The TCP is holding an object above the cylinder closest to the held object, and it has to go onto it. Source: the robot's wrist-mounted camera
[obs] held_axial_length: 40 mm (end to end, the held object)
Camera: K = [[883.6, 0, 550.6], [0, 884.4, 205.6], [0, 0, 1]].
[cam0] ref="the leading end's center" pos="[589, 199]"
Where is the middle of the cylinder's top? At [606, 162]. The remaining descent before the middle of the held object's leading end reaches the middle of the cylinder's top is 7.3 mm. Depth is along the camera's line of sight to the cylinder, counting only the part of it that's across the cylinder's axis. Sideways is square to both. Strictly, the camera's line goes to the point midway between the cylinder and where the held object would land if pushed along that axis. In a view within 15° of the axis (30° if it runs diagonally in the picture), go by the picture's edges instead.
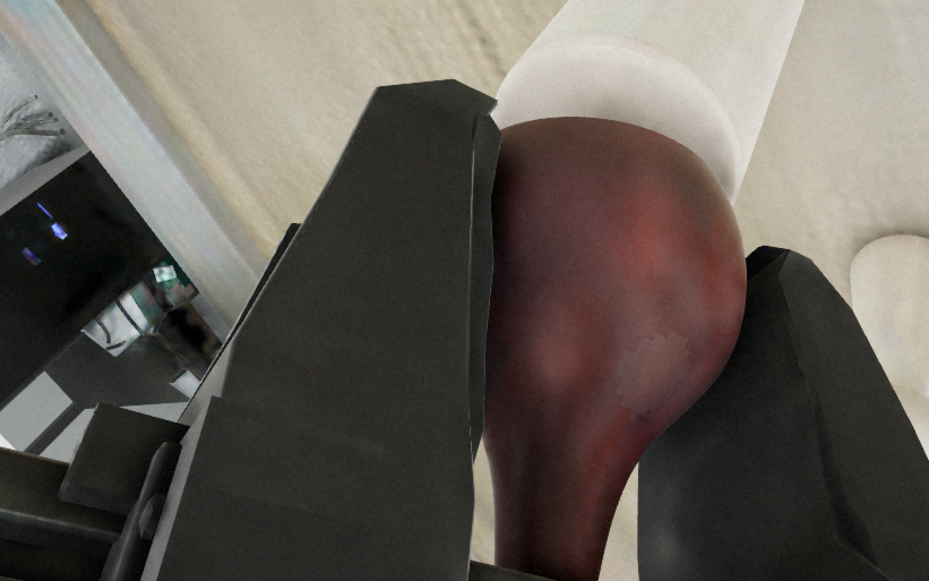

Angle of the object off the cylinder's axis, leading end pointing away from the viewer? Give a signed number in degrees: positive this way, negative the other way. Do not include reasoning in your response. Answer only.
-14
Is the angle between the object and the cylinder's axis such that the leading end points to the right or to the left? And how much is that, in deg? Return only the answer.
19° left
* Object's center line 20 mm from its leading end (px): [568, 379]
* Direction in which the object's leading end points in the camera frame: [0.12, -0.84, 0.53]
